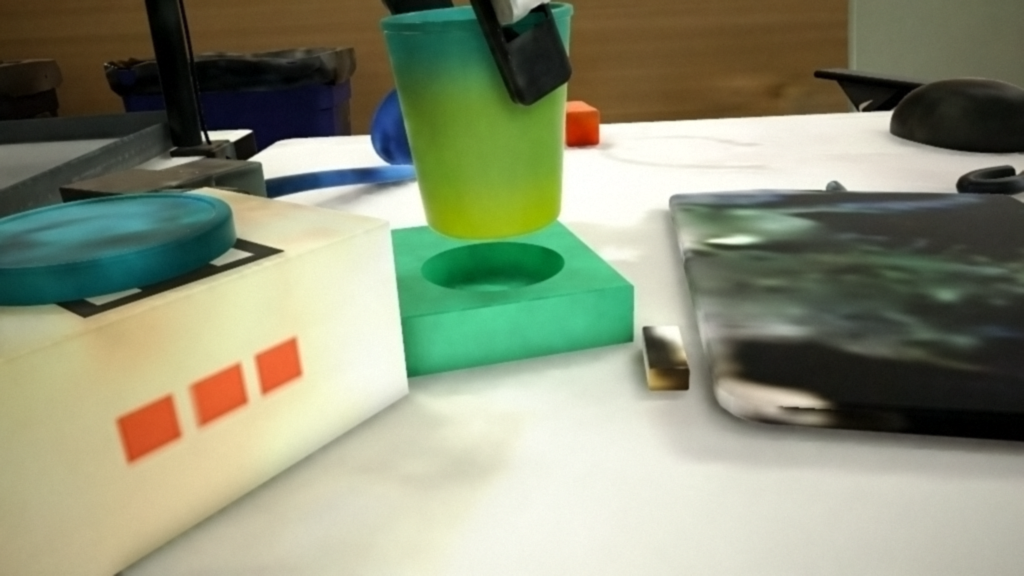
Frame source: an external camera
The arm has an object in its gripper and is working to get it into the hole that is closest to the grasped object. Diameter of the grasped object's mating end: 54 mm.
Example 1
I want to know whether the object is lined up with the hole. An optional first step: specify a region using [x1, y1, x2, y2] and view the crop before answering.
[280, 0, 720, 440]
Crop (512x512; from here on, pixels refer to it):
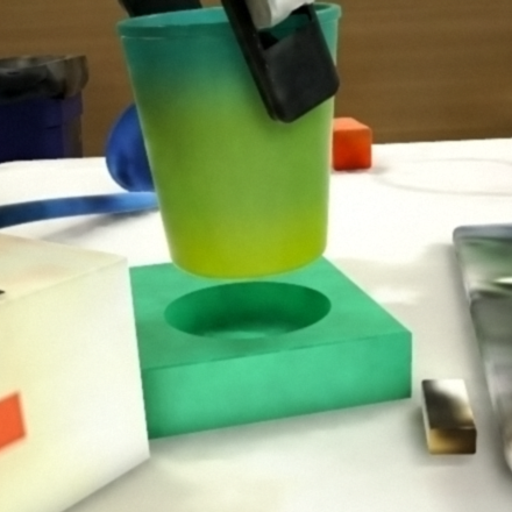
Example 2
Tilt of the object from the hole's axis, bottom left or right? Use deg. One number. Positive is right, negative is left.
1
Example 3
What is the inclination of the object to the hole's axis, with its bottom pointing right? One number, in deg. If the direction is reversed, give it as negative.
1
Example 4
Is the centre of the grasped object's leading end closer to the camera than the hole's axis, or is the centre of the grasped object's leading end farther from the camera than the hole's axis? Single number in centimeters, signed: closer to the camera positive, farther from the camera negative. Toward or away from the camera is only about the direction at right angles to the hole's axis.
0.70
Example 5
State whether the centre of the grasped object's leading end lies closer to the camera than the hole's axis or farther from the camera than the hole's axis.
Closer
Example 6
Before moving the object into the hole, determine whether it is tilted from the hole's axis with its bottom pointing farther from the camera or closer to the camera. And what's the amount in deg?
2 deg farther
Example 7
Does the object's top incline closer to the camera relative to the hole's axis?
Yes
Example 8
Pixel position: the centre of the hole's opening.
[247, 307]
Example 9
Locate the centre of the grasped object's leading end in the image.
[249, 254]
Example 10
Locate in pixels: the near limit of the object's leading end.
[251, 281]
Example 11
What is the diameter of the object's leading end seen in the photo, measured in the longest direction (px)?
154
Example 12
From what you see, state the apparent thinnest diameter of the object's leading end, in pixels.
49
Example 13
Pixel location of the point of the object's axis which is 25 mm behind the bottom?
[242, 180]
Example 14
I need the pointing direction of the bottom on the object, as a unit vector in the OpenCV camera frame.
[0.07, 0.91, 0.40]
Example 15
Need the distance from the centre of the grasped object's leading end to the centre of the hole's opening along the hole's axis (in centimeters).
2.09
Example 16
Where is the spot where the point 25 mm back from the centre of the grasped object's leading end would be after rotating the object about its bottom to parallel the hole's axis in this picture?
[244, 179]
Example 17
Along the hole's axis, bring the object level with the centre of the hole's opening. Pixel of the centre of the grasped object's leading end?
[252, 314]
